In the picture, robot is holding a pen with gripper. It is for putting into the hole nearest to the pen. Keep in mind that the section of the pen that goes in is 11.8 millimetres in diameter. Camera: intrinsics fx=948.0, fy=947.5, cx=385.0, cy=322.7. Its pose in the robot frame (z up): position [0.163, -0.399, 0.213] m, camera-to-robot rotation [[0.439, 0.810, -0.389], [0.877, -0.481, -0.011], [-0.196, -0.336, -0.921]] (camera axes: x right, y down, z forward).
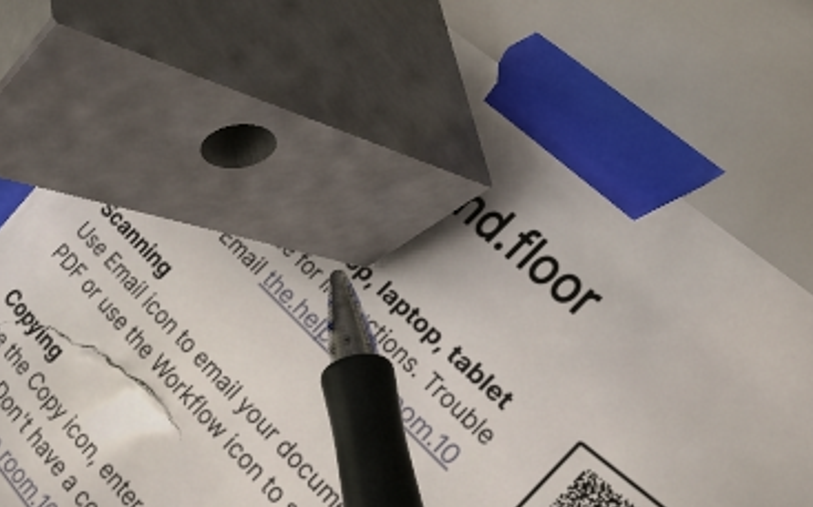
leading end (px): [337, 273]
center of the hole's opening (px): [238, 147]
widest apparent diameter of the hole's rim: 77 px
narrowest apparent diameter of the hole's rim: 43 px
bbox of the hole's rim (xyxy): [200, 124, 276, 168]
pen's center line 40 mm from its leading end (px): [382, 502]
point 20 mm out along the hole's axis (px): [255, 240]
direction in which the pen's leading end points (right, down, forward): [-0.19, -0.86, 0.47]
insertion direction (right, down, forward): [-0.20, -0.91, 0.37]

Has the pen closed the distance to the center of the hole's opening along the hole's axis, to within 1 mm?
no
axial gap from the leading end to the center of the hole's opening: 34 mm
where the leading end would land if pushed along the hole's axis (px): [303, 106]
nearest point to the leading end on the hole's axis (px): [267, 309]

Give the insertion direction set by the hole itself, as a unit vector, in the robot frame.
[-0.97, 0.25, 0.00]

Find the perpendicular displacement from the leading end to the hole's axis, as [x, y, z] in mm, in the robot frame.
[-3.7, -14.0, -6.2]

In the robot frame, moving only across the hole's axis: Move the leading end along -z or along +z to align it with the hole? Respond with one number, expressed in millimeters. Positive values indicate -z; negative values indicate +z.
6

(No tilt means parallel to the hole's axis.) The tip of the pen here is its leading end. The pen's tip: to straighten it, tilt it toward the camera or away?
Toward, by 6.2°.

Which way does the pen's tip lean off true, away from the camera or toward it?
Away

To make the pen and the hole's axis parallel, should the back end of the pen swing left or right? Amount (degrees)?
right, 1.0°

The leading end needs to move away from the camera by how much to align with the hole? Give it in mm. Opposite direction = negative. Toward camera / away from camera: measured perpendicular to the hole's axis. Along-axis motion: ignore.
9

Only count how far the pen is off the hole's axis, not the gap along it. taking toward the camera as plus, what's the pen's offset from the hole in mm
+9 mm
